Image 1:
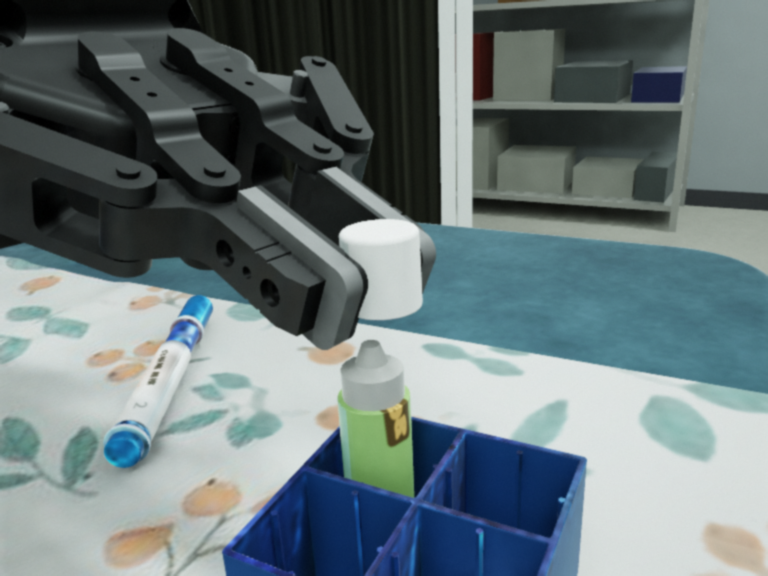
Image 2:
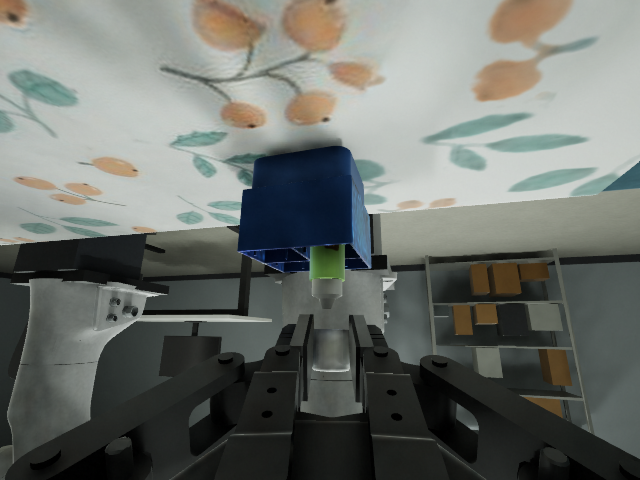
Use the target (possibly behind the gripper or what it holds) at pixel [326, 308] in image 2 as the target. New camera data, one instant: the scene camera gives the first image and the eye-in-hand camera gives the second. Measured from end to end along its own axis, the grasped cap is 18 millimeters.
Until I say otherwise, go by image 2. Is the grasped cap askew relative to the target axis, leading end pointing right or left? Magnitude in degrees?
Right, 0.1°
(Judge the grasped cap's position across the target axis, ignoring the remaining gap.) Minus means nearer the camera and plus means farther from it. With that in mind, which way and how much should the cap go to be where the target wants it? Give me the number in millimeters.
-3.0 mm
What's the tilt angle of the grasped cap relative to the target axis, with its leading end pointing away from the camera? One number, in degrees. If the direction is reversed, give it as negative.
+1.3
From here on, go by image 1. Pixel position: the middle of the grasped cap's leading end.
[383, 305]
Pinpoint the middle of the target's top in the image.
[370, 343]
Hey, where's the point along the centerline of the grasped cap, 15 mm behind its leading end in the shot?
[379, 243]
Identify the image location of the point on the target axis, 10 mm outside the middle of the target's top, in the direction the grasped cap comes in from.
[368, 304]
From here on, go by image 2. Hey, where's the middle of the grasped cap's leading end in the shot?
[331, 329]
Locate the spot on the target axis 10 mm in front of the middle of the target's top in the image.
[326, 329]
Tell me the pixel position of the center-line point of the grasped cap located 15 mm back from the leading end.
[331, 362]
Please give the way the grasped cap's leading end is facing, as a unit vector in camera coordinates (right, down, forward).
[0.01, -0.95, 0.30]
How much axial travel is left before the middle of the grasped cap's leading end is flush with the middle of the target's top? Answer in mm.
9.9 mm
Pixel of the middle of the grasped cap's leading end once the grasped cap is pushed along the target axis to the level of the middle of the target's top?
[331, 309]
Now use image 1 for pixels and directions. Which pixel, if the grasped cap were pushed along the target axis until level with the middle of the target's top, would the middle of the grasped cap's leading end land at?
[385, 344]
